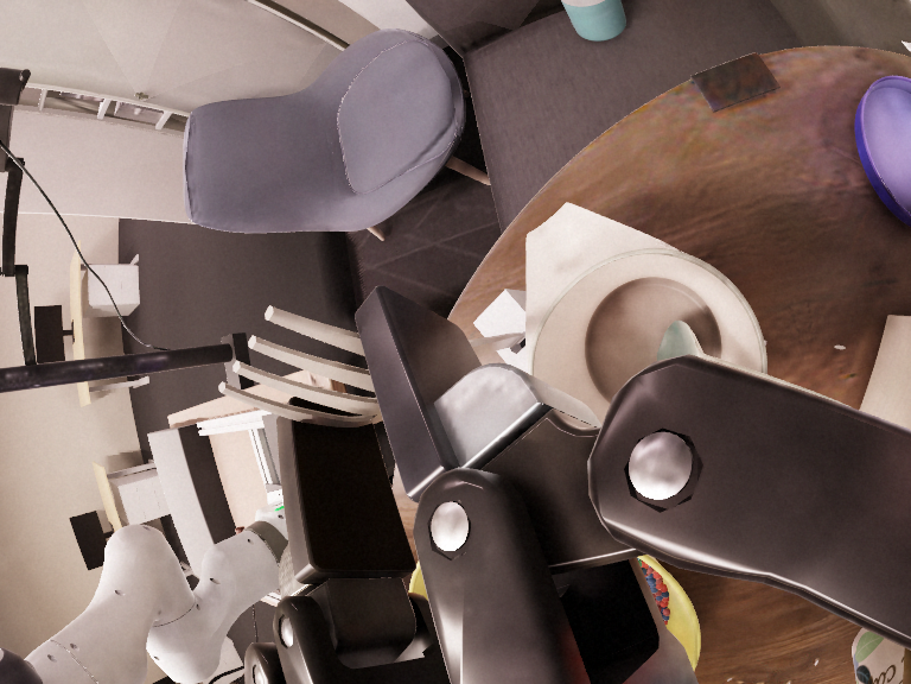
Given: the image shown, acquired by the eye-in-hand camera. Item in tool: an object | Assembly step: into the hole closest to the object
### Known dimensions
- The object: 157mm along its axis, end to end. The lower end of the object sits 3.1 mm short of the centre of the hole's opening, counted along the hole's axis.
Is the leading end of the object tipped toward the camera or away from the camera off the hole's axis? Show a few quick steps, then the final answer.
If it were straight, the object would be seen about 21° from end-on
It's seen about 13° from end-on
Its rear end leans 21 - 13 = 8° toward the camera, so its leading end points away from the camera
Answer: Away
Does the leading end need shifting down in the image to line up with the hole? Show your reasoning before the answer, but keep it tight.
Leading end at (516, 340), hole at (520, 343)
Gap along the axis ≈ 3.1 mm
Pushed straight in, it lands at (518, 339)
Its miss has a component of 3.6 px up in the image
Scale that way ≈ 1.99 px/mm
Offset = 3.6 / 1.99 = 1.8 mm
Answer: Yes
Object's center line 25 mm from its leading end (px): (503, 343)
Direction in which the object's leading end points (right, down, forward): [0.37, -0.07, 0.93]
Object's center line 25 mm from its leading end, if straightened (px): (496, 344)
